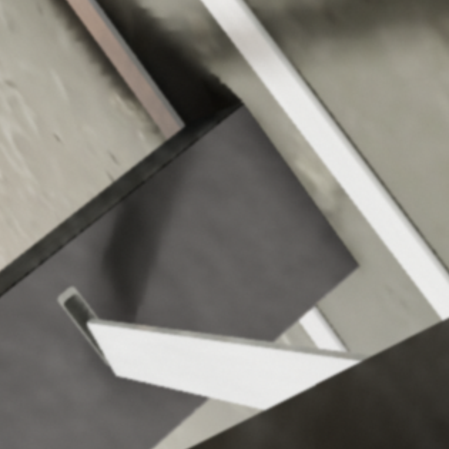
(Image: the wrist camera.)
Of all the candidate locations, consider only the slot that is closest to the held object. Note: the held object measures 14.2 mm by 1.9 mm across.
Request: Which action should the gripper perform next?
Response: Tilt the held object's back end 5° toward the viewer, pivoting on its leading end. Twist it 7° anticlockwise, as seen from its back end. Move the held object 0.0042 m toward the top of the picture and 0.0027 m toward the viewer. Then slide it straight in.
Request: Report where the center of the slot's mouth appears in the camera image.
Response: (90, 326)
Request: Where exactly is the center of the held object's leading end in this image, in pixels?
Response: (104, 347)
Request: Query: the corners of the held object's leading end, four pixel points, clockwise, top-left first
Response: (85, 322), (92, 317), (123, 371), (116, 376)
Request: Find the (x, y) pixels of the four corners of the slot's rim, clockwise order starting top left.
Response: (62, 303), (76, 292), (119, 348), (105, 360)
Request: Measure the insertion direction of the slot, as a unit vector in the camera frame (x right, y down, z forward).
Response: [-0.36, 0.06, 0.93]
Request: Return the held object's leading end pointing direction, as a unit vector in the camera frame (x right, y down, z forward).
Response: [-0.44, 0.03, 0.90]
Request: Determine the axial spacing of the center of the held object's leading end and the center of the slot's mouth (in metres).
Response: 0.0042
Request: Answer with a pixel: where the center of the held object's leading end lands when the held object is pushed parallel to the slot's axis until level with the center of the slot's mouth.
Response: (99, 346)
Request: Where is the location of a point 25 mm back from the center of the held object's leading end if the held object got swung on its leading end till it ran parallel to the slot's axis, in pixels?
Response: (138, 352)
